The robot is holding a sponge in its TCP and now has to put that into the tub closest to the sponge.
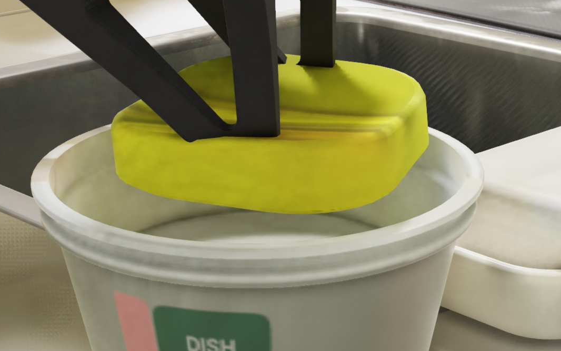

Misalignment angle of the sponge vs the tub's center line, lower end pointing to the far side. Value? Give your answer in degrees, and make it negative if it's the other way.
1
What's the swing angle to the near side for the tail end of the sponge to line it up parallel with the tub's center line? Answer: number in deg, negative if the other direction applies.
-1
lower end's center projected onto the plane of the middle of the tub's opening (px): (278, 169)
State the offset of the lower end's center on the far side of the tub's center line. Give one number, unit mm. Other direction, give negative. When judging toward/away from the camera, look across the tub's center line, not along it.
-1.1
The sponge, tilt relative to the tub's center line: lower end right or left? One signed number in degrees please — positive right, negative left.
1
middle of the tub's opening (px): (257, 167)
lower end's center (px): (278, 161)
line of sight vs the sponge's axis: 71°
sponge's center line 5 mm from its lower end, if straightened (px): (278, 144)
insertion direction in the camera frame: [0.01, 0.95, 0.32]
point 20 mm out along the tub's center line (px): (257, 100)
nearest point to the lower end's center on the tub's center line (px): (257, 160)
